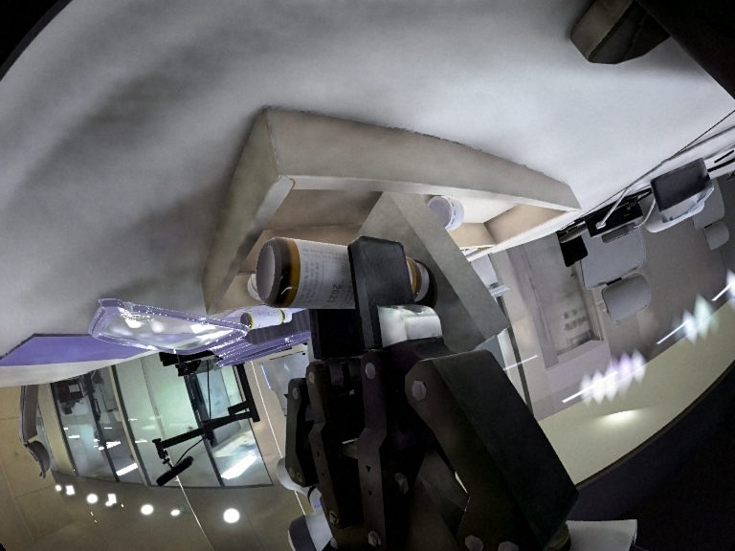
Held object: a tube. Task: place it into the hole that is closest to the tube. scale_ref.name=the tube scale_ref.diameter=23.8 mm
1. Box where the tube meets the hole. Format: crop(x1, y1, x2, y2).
crop(160, 130, 470, 440)
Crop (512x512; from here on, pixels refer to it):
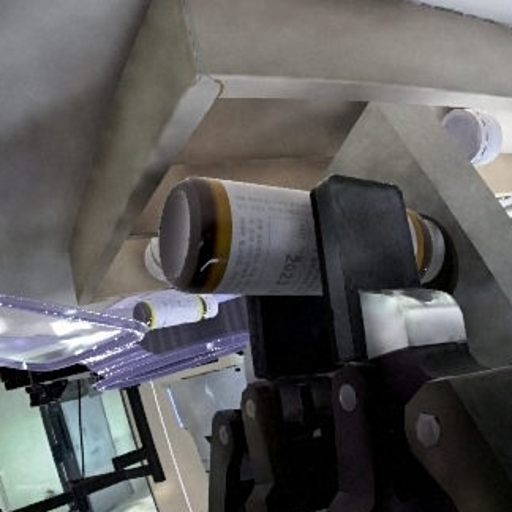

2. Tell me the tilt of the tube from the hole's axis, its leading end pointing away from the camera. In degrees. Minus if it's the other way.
2

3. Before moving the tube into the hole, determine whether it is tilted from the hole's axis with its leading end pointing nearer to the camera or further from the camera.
further

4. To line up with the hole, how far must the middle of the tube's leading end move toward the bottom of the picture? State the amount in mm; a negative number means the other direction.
3.2

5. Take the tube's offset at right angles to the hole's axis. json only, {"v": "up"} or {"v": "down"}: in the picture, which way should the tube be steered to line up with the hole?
{"v": "down"}

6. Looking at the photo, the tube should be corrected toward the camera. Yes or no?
No

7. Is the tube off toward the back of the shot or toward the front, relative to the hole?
Toward the front

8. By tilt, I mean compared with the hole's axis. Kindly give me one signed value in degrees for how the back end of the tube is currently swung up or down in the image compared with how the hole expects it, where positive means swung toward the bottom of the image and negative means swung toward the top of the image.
-11°

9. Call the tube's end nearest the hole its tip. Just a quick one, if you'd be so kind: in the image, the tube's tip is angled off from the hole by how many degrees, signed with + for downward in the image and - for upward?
+11°
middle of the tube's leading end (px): [420, 251]
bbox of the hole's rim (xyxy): [391, 220, 453, 303]
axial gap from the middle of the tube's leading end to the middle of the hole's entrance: 5.4 mm
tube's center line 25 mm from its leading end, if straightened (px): [351, 265]
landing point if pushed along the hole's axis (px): [432, 248]
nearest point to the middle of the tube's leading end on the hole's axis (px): [407, 265]
